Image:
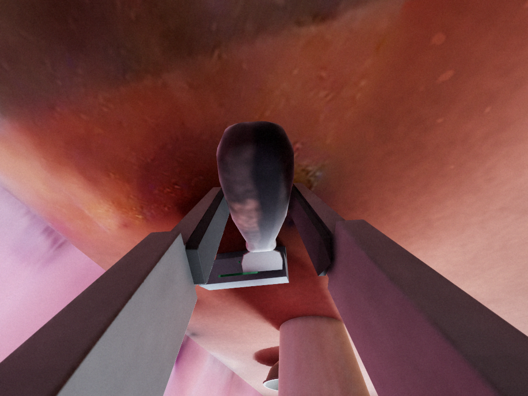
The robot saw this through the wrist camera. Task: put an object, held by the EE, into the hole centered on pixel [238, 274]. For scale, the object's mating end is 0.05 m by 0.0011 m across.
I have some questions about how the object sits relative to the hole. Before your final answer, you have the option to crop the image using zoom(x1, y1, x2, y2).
zoom(160, 130, 370, 340)
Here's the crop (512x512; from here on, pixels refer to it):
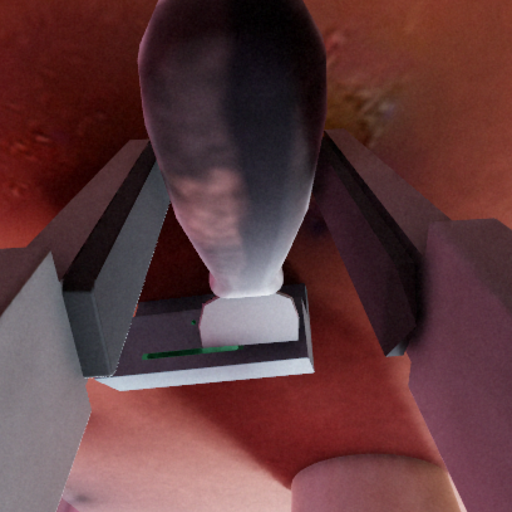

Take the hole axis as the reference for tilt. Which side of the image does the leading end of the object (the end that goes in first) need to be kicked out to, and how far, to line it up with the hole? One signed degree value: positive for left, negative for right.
-12°

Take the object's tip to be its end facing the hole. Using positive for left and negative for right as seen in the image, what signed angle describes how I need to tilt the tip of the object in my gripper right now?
-12°

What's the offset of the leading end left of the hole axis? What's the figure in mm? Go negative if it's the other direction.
-34

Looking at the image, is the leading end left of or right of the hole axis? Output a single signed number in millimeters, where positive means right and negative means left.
34

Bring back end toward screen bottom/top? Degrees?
Toward screen top, 4°

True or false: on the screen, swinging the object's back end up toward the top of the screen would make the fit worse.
False

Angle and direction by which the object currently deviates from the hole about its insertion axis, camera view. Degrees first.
2° counterclockwise

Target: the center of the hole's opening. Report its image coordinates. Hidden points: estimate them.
(191, 351)

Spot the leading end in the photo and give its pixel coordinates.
(250, 343)

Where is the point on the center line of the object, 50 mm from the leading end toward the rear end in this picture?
(248, 315)

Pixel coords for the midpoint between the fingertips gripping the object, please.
(239, 166)

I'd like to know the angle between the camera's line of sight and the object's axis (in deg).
12°

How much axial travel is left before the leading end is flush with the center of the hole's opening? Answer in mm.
7 mm

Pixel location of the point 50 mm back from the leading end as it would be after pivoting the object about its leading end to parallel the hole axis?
(224, 308)

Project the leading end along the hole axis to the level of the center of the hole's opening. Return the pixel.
(253, 347)
